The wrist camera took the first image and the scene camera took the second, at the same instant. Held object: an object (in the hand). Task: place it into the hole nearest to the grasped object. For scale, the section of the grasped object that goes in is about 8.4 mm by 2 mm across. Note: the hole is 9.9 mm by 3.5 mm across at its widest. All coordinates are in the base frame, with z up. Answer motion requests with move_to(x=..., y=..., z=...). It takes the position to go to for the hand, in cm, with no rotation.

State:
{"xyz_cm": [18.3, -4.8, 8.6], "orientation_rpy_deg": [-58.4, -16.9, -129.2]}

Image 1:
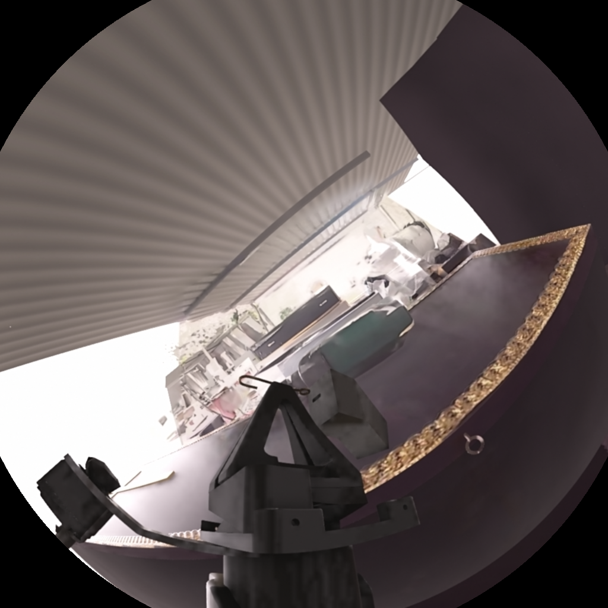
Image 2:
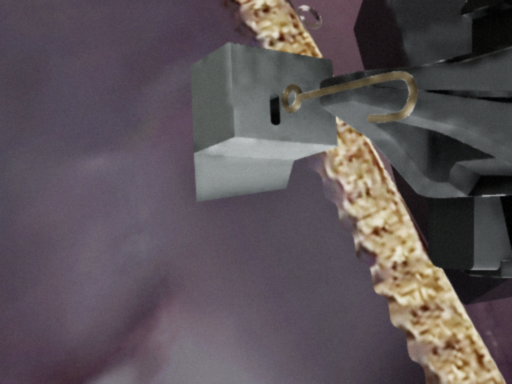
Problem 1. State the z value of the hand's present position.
8.6
